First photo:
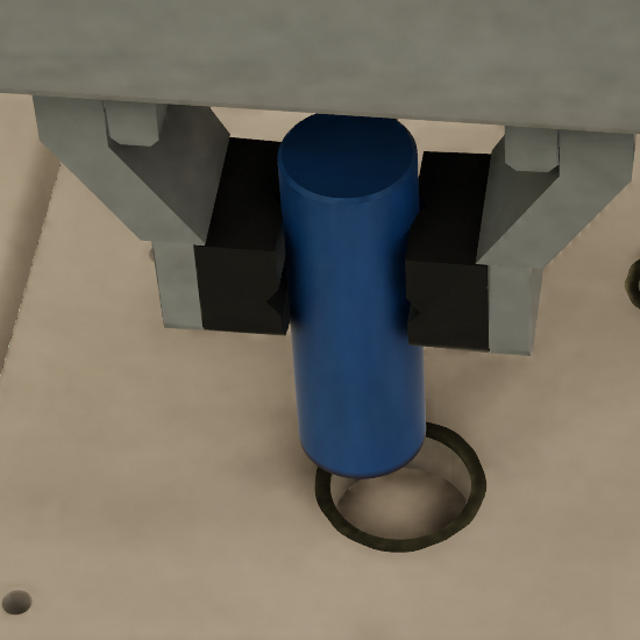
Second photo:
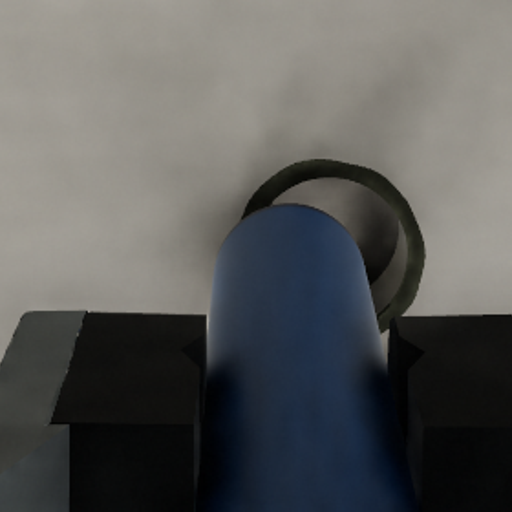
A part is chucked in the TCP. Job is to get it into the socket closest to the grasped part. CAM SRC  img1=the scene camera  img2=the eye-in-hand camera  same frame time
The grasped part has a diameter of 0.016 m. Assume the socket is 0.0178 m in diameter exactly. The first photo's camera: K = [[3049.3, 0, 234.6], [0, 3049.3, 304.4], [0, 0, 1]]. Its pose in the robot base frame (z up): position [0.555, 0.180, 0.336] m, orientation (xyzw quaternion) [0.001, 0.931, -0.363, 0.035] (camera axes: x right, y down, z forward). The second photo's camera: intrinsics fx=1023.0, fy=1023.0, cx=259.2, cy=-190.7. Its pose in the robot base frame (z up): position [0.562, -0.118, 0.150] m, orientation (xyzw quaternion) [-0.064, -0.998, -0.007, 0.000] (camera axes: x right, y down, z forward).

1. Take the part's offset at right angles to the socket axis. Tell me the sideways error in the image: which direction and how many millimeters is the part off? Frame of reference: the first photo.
Left, 4.5 mm
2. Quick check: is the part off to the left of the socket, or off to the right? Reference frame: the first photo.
It's off to the left.
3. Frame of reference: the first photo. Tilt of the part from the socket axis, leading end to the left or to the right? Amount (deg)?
left, 0.1°
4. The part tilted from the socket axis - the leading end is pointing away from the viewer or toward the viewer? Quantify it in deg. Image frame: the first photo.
toward, 0.5°
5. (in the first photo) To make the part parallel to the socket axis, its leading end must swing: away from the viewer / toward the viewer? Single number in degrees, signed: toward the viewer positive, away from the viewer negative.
-0.5
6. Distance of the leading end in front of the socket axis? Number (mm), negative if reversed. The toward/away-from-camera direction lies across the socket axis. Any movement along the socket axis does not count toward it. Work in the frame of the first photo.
-2.1
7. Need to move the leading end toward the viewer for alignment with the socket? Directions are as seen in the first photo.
yes
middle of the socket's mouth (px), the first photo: [400, 483]
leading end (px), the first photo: [362, 432]
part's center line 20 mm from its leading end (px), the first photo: [356, 324]
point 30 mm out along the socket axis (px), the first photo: [393, 325]
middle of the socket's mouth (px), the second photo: [329, 256]
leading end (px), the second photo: [289, 276]
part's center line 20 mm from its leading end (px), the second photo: [296, 384]
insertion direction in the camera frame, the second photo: [0.00, -0.01, 1.00]
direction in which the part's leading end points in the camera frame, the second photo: [0.00, -0.01, 1.00]
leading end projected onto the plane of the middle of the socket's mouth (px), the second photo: [287, 244]
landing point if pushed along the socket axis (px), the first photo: [364, 472]
